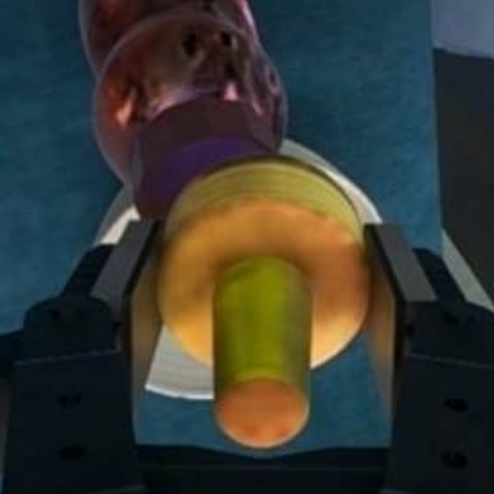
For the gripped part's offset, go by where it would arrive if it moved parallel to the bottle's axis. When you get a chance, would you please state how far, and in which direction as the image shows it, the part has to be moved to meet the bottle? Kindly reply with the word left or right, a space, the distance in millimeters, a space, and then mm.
left 7.7 mm
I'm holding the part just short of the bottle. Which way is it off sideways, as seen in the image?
Right.
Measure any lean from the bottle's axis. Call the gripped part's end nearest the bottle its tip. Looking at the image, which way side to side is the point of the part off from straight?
Right
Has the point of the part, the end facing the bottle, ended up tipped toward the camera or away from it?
Away from it
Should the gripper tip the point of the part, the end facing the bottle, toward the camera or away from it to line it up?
Toward the camera
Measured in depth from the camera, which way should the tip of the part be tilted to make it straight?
Toward the camera
